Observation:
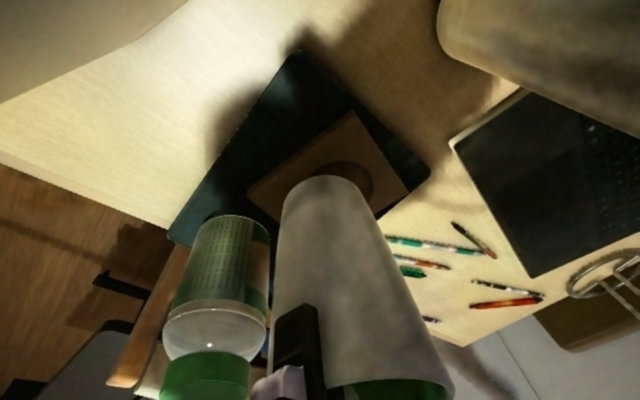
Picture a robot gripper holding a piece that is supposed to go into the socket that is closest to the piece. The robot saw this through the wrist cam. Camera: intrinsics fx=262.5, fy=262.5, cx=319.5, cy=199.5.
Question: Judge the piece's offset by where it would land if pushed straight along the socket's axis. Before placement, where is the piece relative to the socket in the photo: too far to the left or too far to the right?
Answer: It's too far to the left.
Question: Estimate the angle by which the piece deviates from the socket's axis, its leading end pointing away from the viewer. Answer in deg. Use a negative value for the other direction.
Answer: 1
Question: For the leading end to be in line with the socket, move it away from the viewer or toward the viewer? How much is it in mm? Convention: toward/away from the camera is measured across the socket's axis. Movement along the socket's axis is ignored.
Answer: away, 14.2 mm
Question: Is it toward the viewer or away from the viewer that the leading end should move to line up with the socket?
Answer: away
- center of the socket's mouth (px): (338, 192)
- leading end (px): (323, 207)
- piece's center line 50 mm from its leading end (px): (331, 248)
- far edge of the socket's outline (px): (343, 218)
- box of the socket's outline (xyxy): [302, 161, 374, 220]
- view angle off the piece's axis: 39°
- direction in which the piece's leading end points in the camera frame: [-0.10, -0.60, 0.80]
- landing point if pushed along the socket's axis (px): (319, 186)
